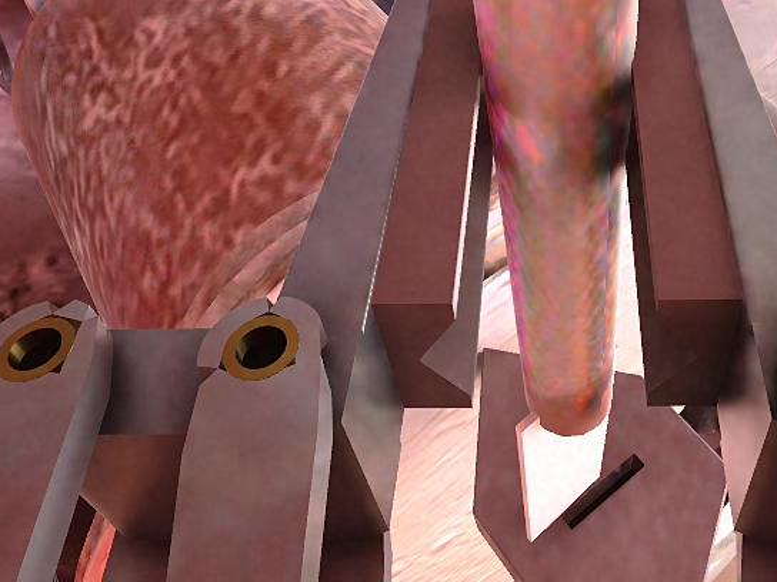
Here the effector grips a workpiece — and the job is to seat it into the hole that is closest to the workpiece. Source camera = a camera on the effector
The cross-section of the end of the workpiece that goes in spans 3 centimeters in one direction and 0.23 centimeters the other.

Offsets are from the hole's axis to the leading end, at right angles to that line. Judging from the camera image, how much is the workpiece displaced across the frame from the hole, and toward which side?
13 mm toward the left
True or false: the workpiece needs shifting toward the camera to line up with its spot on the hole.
False
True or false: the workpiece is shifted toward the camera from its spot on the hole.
True
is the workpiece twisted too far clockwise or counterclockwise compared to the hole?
counterclockwise
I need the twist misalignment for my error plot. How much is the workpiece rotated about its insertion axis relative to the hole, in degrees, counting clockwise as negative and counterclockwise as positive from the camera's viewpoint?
3°
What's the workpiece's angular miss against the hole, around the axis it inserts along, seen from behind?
3 degrees counterclockwise
